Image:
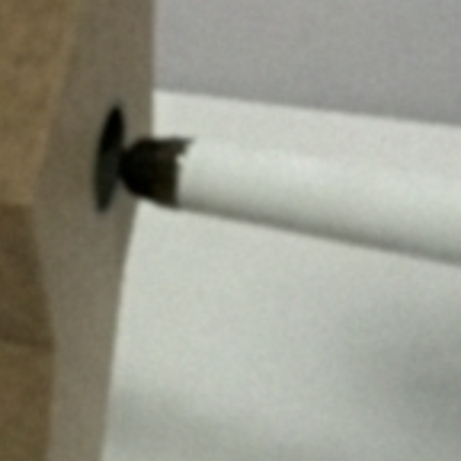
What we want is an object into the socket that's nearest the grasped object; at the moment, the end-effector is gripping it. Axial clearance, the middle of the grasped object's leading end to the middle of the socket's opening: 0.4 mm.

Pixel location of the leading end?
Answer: [121, 163]
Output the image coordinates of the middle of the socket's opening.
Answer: [110, 159]
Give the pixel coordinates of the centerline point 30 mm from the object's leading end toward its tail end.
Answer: [381, 210]
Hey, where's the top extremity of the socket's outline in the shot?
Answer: [118, 105]
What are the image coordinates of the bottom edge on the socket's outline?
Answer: [102, 212]
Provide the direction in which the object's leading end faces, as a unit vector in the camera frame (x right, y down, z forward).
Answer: [-0.87, -0.22, 0.43]
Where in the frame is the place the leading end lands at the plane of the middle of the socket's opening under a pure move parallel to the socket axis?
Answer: [118, 163]
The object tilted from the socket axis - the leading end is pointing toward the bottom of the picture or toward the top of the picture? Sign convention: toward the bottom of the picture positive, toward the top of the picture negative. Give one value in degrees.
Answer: -2
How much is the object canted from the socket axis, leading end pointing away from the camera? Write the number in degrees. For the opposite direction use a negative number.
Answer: 10
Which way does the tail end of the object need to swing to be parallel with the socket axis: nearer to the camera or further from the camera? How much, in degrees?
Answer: further, 10 deg
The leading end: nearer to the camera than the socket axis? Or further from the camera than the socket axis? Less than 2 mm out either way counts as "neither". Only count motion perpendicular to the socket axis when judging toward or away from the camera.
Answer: further
